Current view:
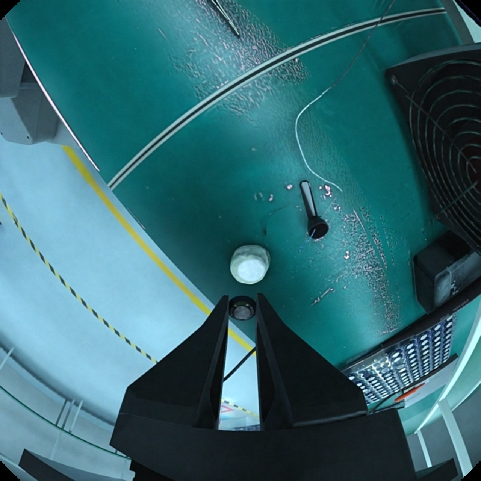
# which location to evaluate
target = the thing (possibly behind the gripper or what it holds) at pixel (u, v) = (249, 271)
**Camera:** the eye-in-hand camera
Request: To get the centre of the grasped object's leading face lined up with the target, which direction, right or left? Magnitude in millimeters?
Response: right, 4.7 mm

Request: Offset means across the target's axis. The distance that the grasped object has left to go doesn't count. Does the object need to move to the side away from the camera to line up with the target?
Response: No
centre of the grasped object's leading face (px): (242,306)
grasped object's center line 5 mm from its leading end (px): (242,313)
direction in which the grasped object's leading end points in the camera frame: [0.02, -0.42, 0.91]
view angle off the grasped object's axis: 42 degrees
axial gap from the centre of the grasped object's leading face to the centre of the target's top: 30.1 mm
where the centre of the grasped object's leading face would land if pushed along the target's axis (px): (242,273)
